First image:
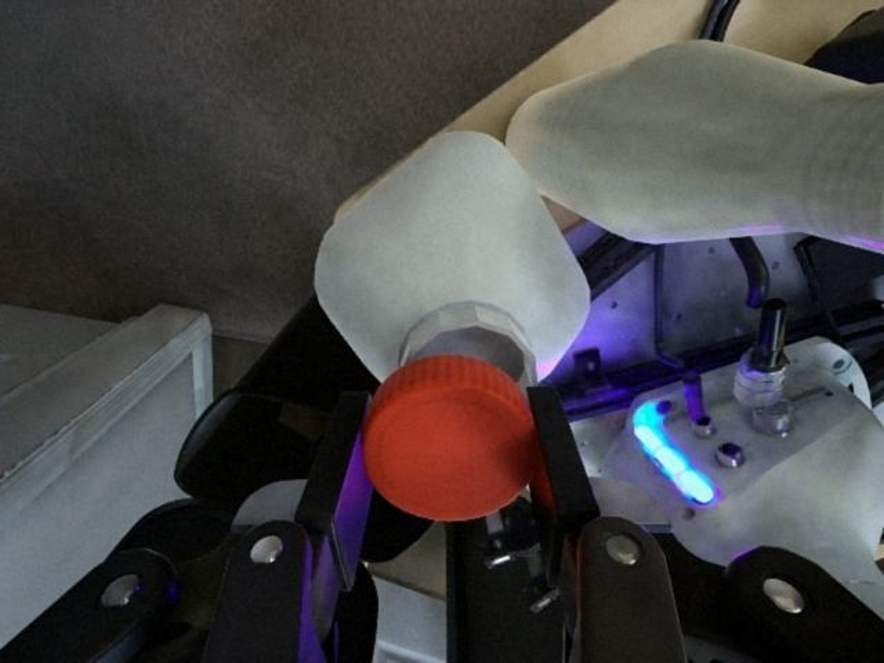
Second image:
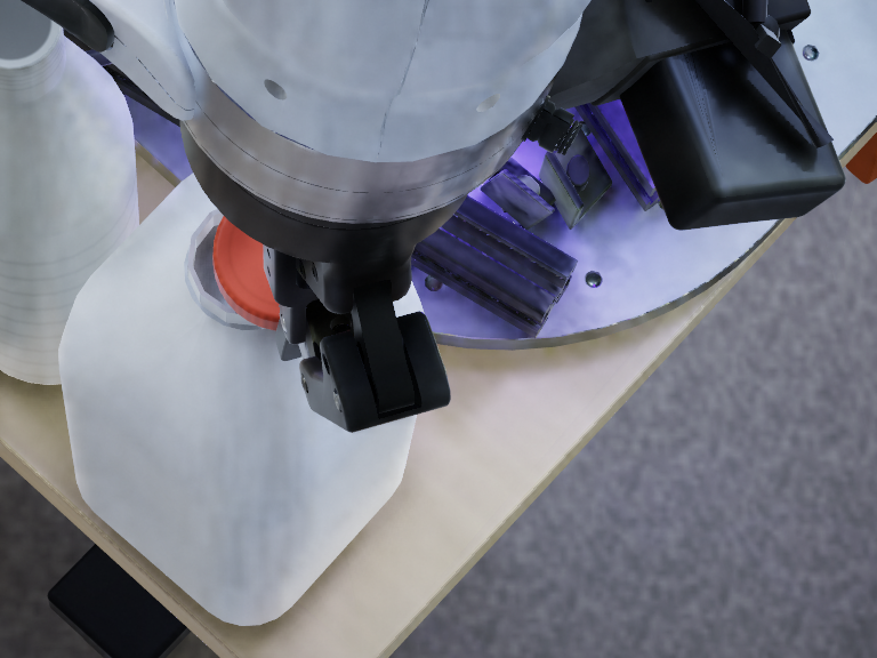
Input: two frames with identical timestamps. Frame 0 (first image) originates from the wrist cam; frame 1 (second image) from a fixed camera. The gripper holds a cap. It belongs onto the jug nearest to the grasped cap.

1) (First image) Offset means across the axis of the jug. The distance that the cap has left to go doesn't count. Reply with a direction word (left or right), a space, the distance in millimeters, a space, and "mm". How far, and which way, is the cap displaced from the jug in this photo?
left 5.9 mm

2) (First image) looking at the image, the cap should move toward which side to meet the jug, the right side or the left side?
the right side

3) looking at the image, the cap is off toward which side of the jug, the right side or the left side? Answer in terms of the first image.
the left side

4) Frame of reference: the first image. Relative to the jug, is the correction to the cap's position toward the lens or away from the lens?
Toward the lens

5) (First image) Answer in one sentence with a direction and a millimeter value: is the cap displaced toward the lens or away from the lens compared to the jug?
It is displaced 8.4 mm away from the lens.

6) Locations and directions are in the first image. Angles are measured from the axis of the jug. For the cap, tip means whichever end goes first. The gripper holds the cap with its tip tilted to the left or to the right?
The tip is tilted to the right.

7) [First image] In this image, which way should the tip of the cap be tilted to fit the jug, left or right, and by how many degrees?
Left, 3 degrees

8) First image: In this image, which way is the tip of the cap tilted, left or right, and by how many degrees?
Right, 3 degrees
